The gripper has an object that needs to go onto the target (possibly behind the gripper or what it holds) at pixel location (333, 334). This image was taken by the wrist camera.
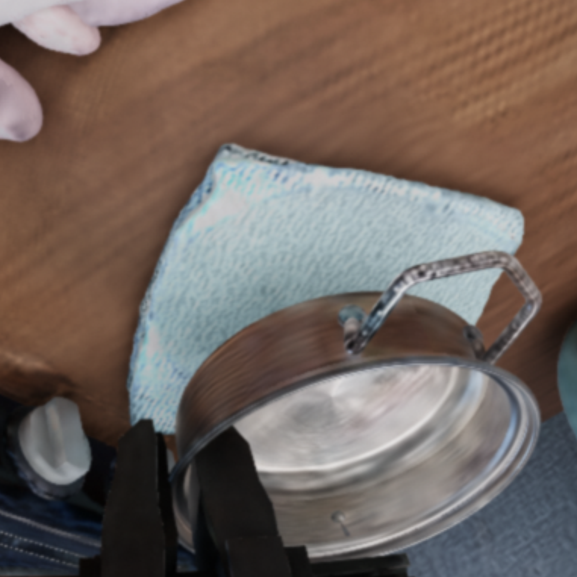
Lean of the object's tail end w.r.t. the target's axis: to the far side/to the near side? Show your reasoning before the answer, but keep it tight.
Leading end at (331, 394)
30 mm back along its center line: (357, 483)
If it were straight, that would be at (363, 483)
The difference has a component of 2.0 px to the near side
At about 1.61 px/mm, that's 2.0 / 1.61 = 1.2 mm
Its tail end leans asin(1.2 / 30) = 2° that way, so its leading end points to the far side
So: near side
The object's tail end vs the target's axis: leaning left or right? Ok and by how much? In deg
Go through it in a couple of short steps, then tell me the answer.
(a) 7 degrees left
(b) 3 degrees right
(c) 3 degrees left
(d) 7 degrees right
Leading end at (331, 394)
30 mm back along its center line: (357, 483)
If it were straight, that would be at (363, 483)
The difference has a component of 5.9 px left
At about 3.81 px/mm, that's 5.9 / 3.81 = 1.5 mm
Its tail end leans asin(1.5 / 30) = 3° that way, so its leading end points right
So: c
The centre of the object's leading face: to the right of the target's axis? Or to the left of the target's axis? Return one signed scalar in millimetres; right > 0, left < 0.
-7.4
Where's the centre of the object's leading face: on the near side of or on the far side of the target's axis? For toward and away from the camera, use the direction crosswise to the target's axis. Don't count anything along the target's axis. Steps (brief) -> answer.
Leading end at (331, 394), target at (333, 334)
Gap along the axis ≈ 33.1 mm
Pushed straight on, it lands at (300, 312)
Its miss has a component of 32.4 px to the near side
Scale that way ≈ 1.94 px/mm
Offset = 32.4 / 1.94 = 16.7 mm
So: near side
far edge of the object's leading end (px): (358, 460)
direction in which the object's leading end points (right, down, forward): [-0.19, -0.75, 0.63]
